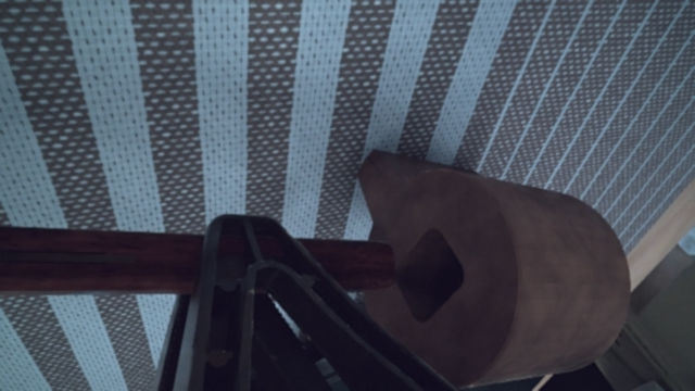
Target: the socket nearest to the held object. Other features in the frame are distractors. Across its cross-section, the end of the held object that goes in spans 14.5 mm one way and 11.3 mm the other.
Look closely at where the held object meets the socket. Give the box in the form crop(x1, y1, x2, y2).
crop(340, 170, 520, 350)
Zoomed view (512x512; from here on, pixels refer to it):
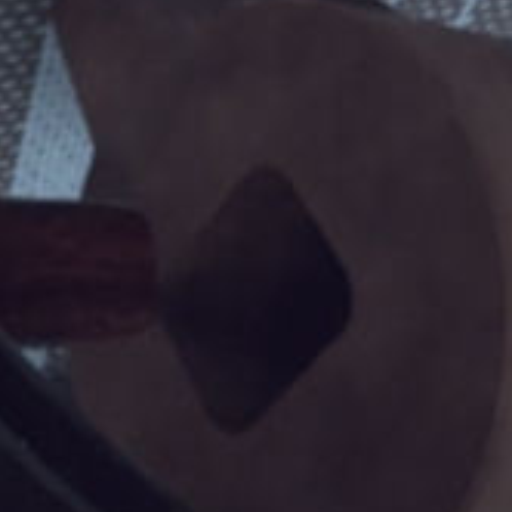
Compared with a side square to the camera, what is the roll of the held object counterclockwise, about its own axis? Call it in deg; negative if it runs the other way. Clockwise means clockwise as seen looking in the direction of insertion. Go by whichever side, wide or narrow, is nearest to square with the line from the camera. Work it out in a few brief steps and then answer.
Across its leading end, its midline runs from [107, 216] to [115, 338]
Square to the camera, that would run from [111, 216] to [110, 339]
So it's rolled about 7° counterclockwise
=> 7
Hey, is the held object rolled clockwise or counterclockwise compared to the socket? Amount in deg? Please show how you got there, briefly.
Across its leading end, its midline runs from [107, 216] to [115, 338]
Matched to the socket, that would run from [87, 230] to [135, 326]
So it's rolled about 32° clockwise
=> Clockwise, 32 degrees
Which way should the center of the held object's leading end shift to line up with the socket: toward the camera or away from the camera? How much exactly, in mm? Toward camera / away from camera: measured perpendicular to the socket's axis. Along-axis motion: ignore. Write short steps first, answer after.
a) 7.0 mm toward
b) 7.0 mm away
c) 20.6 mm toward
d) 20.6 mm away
Leading end at [111, 277], socket at [247, 299]
Gap along the axis ≈ 9.3 mm
Pushed straight in, it lands at [192, 280]
Its miss has a component of 55.8 px away from the camera
Scale that way ≈ 8.01 px/mm
Offset = 55.8 / 8.01 = 7.0 mm
=> a
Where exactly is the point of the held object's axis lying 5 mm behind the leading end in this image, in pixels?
[64, 276]
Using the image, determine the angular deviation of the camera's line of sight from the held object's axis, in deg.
51 degrees
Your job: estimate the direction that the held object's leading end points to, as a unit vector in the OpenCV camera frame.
[0.81, 0.10, 0.58]
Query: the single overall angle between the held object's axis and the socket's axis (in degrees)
1 degree
